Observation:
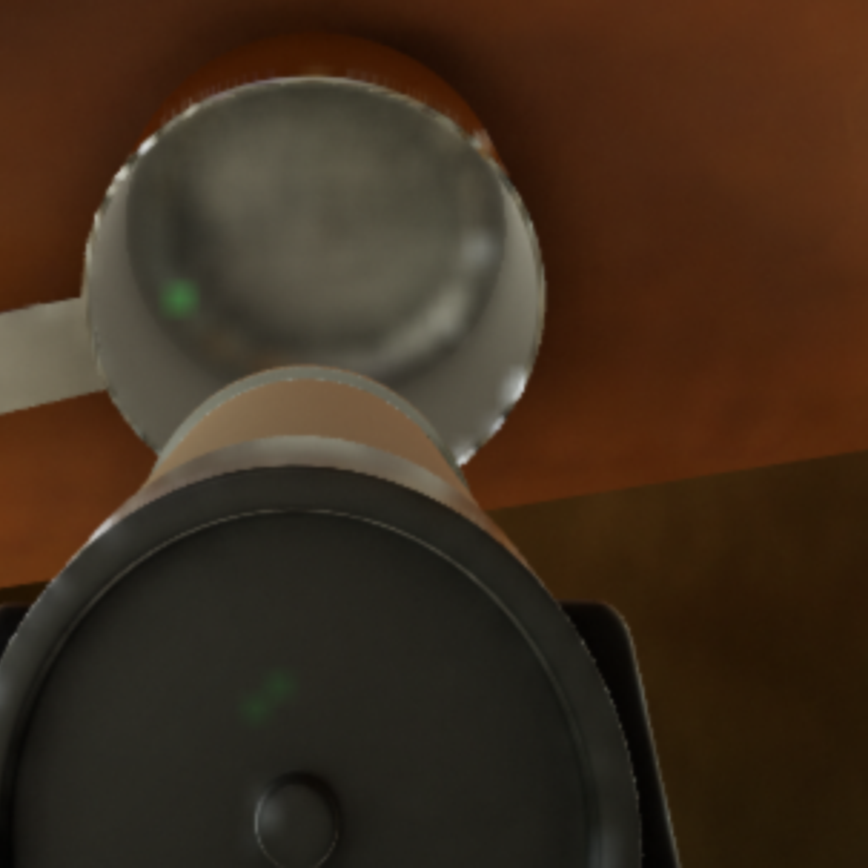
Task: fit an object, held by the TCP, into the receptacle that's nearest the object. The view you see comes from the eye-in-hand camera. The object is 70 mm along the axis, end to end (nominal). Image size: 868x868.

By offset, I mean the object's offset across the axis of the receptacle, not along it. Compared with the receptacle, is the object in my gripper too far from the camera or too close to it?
It's too far from the camera.
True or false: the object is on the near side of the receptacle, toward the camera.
False
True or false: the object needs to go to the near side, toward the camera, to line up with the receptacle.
True
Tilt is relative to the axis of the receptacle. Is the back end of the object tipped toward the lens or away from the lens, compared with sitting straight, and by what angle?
Toward the lens, 23.4°
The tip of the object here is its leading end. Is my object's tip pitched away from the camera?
Yes.
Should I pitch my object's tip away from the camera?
No.
